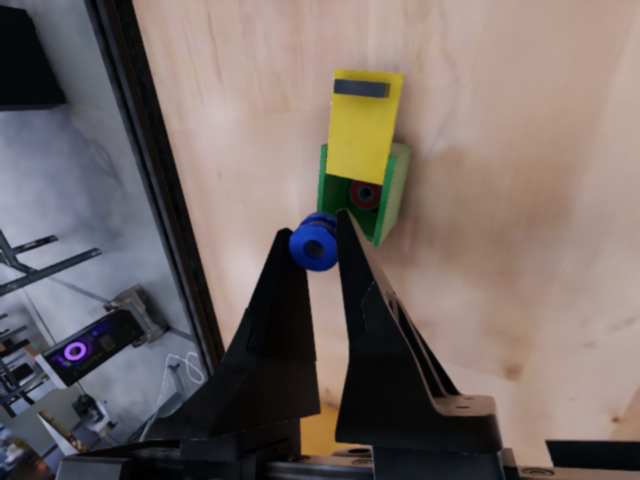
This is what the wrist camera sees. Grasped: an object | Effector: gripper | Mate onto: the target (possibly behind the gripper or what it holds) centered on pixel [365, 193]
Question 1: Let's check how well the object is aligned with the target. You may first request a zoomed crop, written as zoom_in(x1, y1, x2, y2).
zoom_in(280, 120, 410, 250)
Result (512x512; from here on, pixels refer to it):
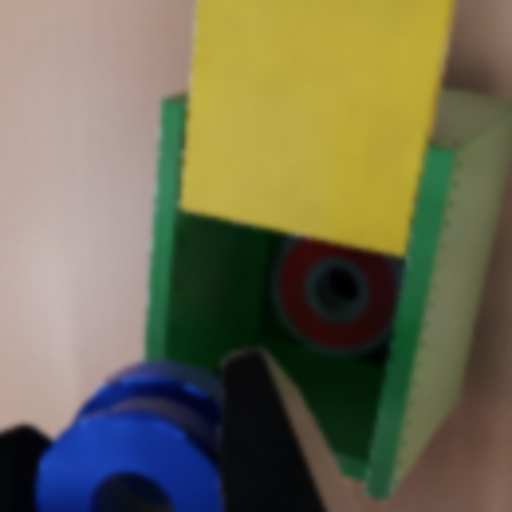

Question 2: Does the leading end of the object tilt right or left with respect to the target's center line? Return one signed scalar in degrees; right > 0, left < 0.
-11

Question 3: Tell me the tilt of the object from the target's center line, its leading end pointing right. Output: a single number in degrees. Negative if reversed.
-11

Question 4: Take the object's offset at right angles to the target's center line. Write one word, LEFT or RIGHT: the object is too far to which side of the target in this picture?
LEFT

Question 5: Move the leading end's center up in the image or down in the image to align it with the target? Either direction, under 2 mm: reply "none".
Up

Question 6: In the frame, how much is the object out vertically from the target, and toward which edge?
5.4 mm, toward the bottom edge
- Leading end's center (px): (171, 447)
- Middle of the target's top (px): (336, 290)
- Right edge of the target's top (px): (407, 300)
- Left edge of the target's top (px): (268, 280)
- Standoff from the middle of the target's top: 42.9 mm
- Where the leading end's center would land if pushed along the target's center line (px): (311, 325)
